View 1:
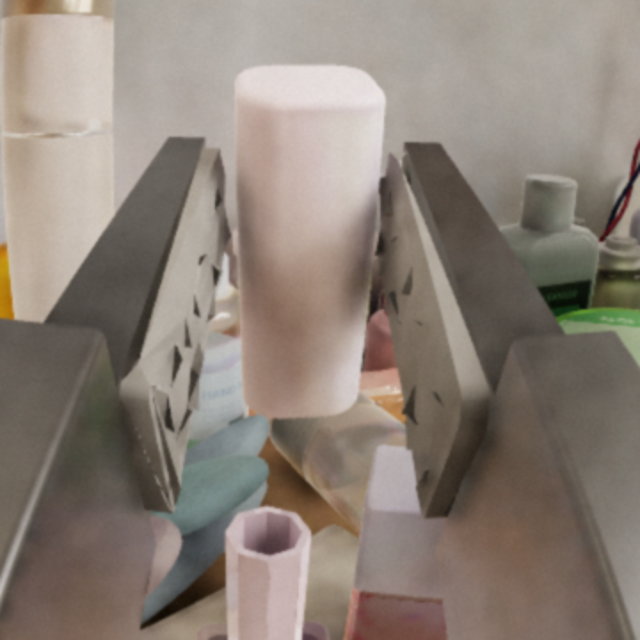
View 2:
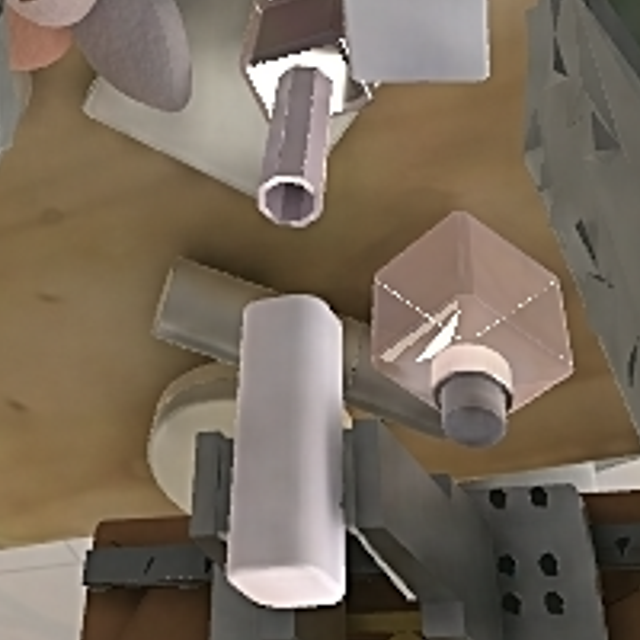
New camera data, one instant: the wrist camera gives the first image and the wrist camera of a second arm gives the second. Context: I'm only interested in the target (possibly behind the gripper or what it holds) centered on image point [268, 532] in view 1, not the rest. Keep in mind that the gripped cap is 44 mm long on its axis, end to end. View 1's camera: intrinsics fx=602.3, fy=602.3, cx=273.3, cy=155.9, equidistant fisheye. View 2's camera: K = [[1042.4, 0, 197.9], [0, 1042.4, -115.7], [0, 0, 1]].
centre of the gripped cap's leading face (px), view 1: [298, 379]
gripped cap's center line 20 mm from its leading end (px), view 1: [302, 262]
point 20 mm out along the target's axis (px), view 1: [270, 440]
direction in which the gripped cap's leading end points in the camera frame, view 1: [0.00, 0.93, 0.37]
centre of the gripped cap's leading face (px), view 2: [292, 318]
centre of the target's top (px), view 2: [289, 201]
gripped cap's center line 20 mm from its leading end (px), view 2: [289, 430]
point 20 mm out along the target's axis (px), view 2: [279, 273]
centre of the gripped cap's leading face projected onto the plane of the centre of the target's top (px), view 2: [307, 199]
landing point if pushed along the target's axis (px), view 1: [290, 534]

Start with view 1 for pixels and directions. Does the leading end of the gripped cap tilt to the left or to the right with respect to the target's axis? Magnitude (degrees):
1° right

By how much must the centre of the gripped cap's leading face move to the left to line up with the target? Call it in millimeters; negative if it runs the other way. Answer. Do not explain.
3.7

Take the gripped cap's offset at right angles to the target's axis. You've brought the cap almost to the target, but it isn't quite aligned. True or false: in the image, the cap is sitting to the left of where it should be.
False

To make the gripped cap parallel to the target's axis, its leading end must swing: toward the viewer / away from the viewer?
toward
